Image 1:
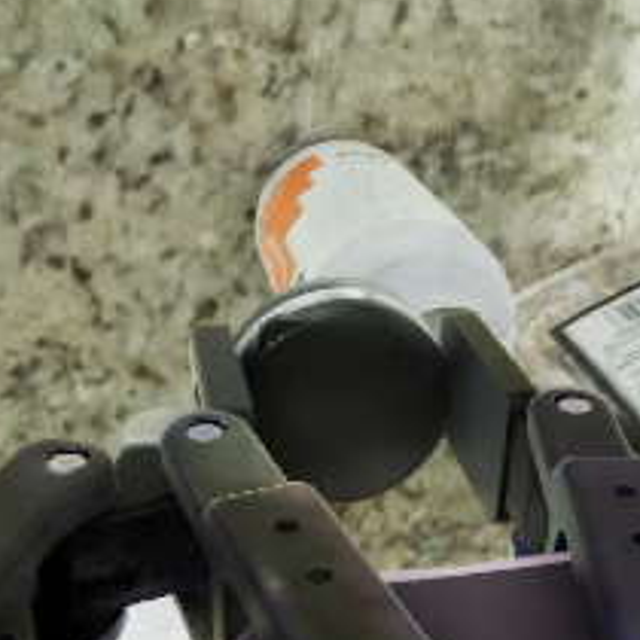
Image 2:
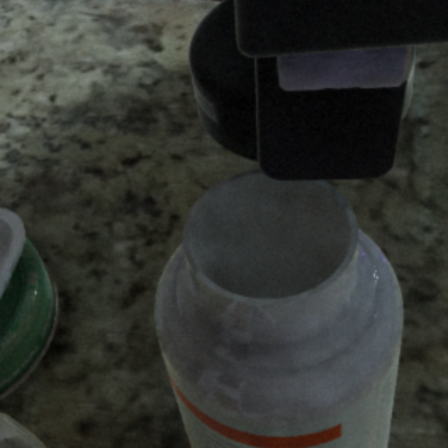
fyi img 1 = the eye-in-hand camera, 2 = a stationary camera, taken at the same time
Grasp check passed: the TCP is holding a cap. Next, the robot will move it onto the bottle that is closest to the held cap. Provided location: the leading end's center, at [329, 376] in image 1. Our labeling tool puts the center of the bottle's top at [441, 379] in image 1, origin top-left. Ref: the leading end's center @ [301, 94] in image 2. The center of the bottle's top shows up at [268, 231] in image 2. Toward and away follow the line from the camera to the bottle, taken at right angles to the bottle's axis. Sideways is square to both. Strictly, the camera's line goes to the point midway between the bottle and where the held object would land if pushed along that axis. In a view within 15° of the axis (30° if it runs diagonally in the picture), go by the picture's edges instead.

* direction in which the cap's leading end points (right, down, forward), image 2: [0.20, 0.66, 0.72]
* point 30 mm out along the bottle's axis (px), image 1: [491, 458]
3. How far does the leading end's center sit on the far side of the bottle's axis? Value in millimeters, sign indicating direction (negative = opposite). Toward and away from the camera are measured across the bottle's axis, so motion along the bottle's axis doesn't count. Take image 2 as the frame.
25.5
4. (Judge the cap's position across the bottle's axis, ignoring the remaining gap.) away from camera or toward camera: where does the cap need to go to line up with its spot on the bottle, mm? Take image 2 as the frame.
toward camera, 25.5 mm
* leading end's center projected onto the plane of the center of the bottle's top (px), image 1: [319, 352]
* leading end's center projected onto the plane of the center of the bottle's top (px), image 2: [302, 129]
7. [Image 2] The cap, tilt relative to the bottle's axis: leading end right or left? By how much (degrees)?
0.9° right
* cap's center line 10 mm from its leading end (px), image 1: [338, 403]
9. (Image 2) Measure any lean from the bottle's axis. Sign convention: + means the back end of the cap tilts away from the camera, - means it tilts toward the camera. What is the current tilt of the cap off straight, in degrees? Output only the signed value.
+2.2
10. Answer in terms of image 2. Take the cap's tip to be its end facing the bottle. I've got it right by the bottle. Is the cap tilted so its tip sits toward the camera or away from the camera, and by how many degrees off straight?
Tip toward the camera, 2.2°
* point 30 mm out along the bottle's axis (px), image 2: [257, 111]
